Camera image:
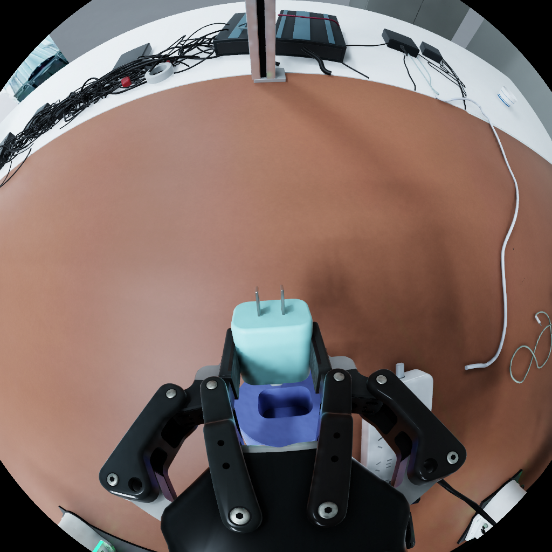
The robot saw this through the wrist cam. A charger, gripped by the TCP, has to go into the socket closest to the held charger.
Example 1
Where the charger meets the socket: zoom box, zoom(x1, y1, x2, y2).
zoom(140, 210, 410, 480)
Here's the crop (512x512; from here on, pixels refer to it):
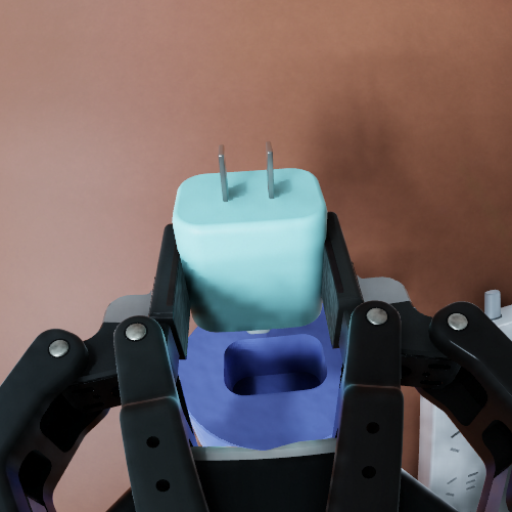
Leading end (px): (258, 329)
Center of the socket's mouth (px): (274, 363)
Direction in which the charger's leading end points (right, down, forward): [0.05, 0.91, 0.41]
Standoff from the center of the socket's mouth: 37.6 mm
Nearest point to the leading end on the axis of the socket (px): (269, 309)
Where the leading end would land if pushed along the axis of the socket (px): (264, 381)
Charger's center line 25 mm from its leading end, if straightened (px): (252, 282)
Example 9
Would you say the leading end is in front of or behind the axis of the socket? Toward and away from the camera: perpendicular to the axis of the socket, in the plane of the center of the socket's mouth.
In front
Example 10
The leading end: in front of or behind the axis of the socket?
In front
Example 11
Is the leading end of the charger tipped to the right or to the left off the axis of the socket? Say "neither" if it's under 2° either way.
neither
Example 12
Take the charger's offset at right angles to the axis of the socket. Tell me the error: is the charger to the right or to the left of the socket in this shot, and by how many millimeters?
To the left, 4.9 millimeters
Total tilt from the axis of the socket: 1°
